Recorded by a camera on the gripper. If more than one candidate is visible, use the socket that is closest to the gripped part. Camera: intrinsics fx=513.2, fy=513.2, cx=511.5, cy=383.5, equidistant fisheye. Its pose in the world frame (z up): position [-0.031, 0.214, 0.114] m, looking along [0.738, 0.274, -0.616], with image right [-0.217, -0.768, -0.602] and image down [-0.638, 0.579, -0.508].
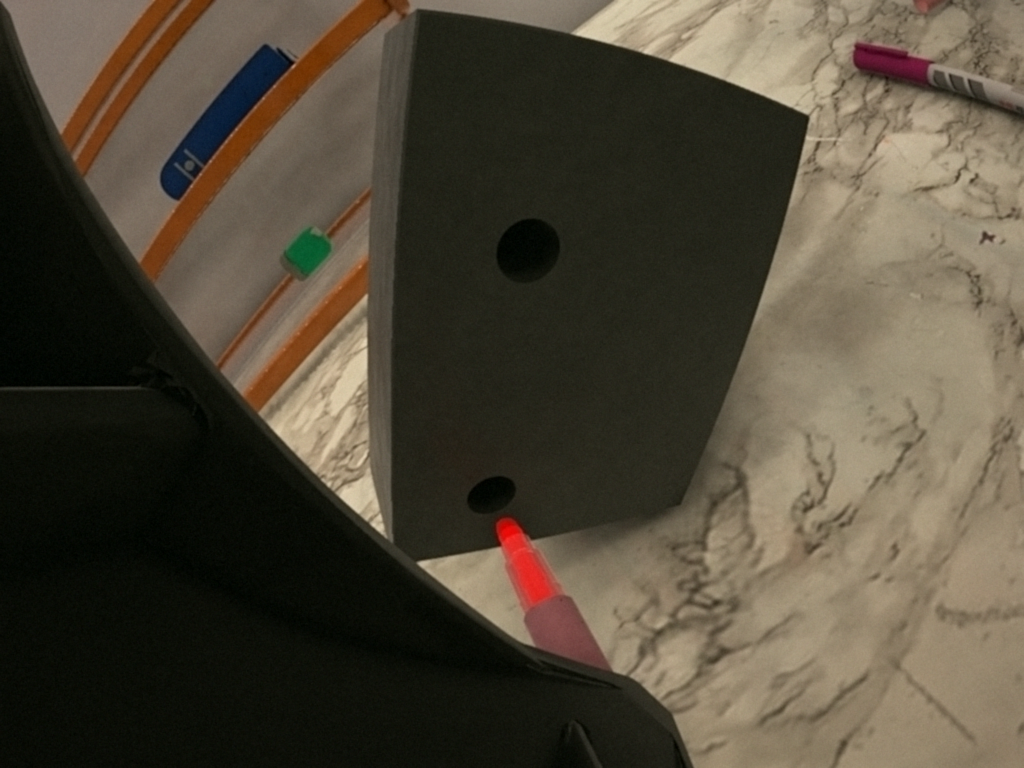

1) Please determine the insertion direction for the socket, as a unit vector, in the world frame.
[0.98, 0.18, 0.00]
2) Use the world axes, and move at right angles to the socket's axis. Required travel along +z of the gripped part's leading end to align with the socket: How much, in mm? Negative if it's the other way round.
6
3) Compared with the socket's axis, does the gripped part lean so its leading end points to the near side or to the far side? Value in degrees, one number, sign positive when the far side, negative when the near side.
0
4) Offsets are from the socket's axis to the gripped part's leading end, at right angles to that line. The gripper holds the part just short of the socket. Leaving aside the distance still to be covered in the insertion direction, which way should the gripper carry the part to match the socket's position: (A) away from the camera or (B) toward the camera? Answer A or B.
B
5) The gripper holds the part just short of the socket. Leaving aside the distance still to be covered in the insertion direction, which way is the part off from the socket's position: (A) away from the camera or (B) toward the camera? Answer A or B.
A
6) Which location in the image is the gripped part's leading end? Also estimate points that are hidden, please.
(503, 520)
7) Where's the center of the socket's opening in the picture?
(491, 495)
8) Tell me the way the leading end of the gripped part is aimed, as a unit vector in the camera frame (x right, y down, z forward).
[-0.35, -0.52, 0.78]
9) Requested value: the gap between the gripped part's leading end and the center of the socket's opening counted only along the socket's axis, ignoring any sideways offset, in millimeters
3 mm
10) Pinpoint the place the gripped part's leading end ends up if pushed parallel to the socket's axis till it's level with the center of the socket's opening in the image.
(499, 511)
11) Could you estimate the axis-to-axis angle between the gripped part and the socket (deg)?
0°
